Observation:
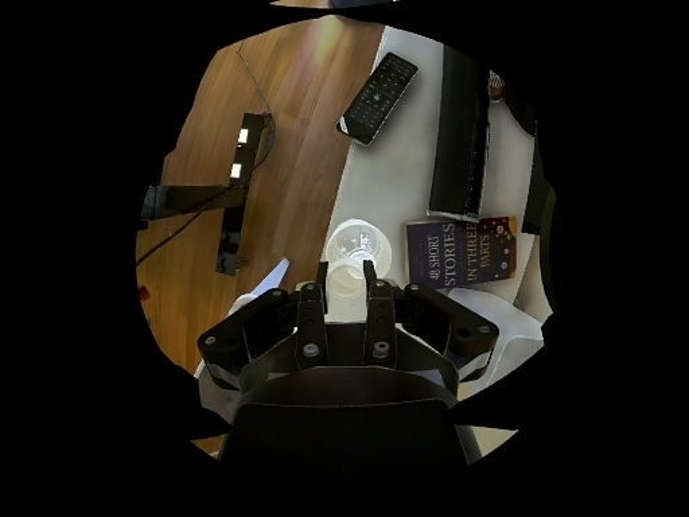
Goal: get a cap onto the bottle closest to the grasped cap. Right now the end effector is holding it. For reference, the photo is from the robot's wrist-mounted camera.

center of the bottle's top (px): (361, 265)
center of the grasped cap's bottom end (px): (346, 276)
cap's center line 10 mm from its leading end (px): (346, 281)
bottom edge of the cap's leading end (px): (346, 294)
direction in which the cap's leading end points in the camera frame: [0.00, -0.26, 0.97]

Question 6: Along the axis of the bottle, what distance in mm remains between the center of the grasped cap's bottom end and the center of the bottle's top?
Unclear from nearly end-on: roughly 11 to 33 mm. A look from the side would settle it.
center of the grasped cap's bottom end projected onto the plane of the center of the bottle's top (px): (346, 269)
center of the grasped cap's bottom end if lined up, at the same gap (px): (363, 272)
